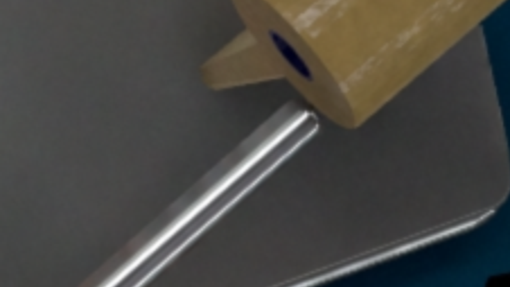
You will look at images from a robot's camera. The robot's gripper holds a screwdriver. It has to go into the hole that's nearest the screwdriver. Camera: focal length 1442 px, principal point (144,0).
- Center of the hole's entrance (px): (290,55)
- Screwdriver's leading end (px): (312,110)
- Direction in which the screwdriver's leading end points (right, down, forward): [0.75, -0.64, 0.16]
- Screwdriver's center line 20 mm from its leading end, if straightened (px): (152,247)
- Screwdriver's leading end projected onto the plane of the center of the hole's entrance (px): (324,100)
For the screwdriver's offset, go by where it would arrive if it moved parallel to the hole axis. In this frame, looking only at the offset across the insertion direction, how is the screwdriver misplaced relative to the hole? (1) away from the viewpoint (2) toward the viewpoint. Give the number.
1
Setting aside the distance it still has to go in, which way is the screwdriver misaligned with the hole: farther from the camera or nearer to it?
Farther
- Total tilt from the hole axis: 1°
